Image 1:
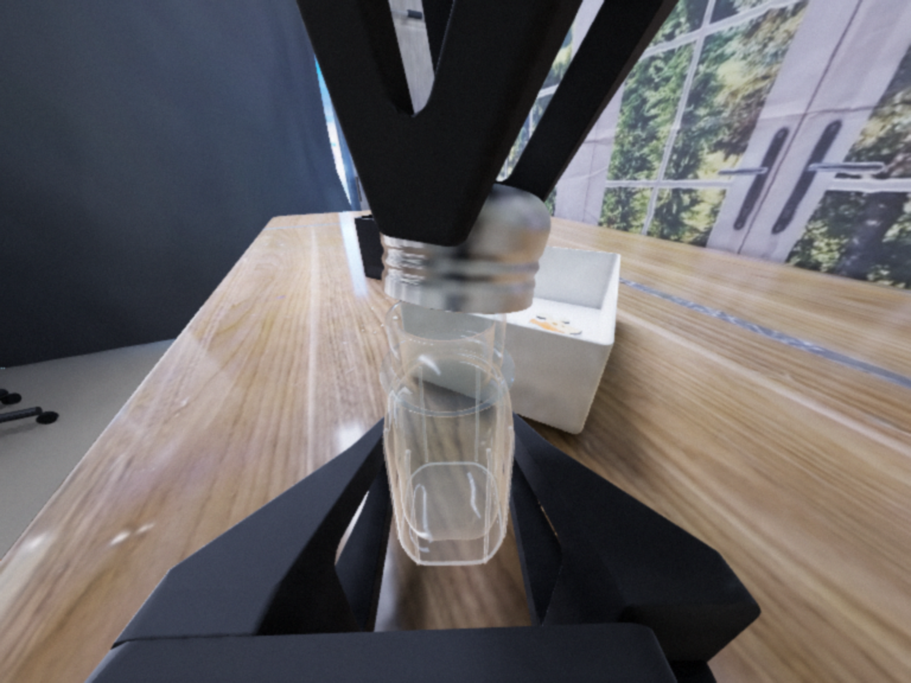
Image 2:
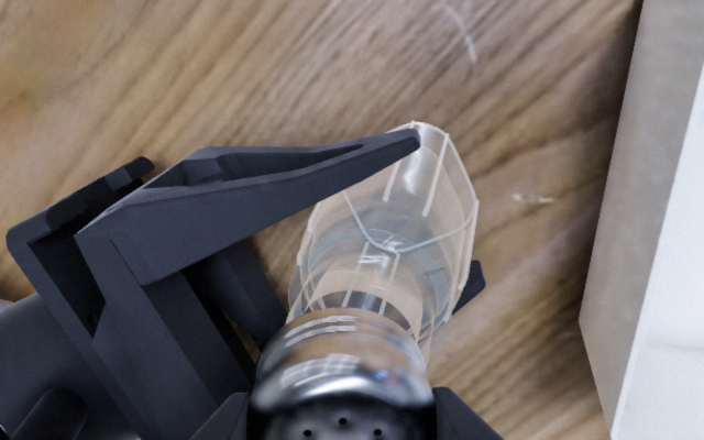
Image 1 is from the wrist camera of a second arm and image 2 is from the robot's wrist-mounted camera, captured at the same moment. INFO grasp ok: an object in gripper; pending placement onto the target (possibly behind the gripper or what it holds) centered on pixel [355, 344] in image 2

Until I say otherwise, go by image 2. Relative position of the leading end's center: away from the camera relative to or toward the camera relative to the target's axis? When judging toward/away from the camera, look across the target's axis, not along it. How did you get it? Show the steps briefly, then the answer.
Image 2: leading end at x=341, y=379, target at x=355, y=344
Image 1: leading end at x=457, y=292, target at x=446, y=313
Let g be the gap along the axis, d the offset away from image 2's camera, and s the offset to the right in image 2
s ≈ -0.4 mm
In image 2 it looks 7.3 mm out along the axis: 0.58 g + 0.82 d = 7.3
In image 1 it looks 4.6 mm out along the axis: 0.89 g - 0.32 d + 0.33 s = 4.6
Solving: g = 6.8 mm, d = 4.1 mm
Answer: Away
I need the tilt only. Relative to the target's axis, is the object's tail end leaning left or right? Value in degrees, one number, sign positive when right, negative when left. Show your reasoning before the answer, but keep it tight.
Leading end at x=341, y=379
10 mm back along its center line: x=342, y=414
If it were straight, that would be at x=330, y=413
The difference has a component of 11.9 px right
At about 5.52 px/mm, that's 11.9 / 5.52 = 2.2 mm
Its tail end leans asin(2.2 / 10) = 13° that way, so its leading end points left
Answer: 13
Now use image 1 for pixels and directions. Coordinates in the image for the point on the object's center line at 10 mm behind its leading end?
x=462, y=246
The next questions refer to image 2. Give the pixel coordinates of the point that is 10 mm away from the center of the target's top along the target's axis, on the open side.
x=345, y=374
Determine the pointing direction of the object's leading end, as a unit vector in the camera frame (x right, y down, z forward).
[-0.03, -0.40, 0.92]
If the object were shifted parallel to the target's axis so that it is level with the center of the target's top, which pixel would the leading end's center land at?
x=348, y=359
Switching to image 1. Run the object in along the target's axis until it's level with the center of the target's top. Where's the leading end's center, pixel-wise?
x=457, y=318
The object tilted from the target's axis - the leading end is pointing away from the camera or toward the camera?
Toward
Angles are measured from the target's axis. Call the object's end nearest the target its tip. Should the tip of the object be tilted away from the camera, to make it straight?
Yes
